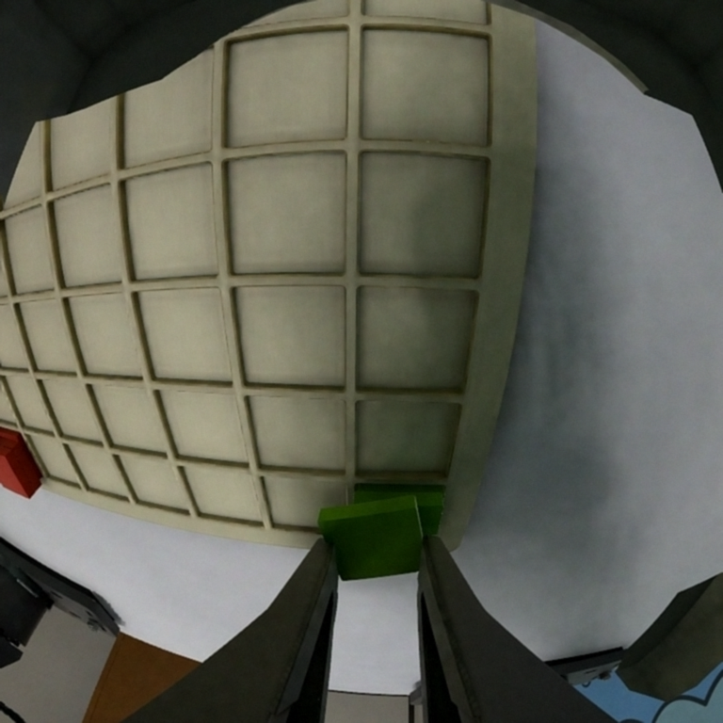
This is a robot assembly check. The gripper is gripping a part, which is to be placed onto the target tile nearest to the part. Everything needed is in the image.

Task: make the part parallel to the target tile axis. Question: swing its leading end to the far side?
No
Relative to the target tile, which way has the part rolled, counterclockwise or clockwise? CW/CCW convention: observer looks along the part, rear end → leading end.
Counterclockwise
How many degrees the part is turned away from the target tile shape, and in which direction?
13° counterclockwise
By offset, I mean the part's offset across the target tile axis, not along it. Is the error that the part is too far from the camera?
No
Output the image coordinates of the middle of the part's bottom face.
(375, 535)
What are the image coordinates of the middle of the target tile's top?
(395, 533)
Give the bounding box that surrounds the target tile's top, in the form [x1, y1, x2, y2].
[352, 504, 444, 555]
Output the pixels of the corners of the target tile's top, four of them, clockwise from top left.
(352, 504), (444, 505), (432, 555), (353, 554)
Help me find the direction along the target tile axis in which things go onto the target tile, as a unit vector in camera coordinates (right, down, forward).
[0.05, -0.44, 0.89]
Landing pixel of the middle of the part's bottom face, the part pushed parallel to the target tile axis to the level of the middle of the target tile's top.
(376, 520)
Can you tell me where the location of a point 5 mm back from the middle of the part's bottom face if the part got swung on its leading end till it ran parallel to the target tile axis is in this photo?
(375, 549)
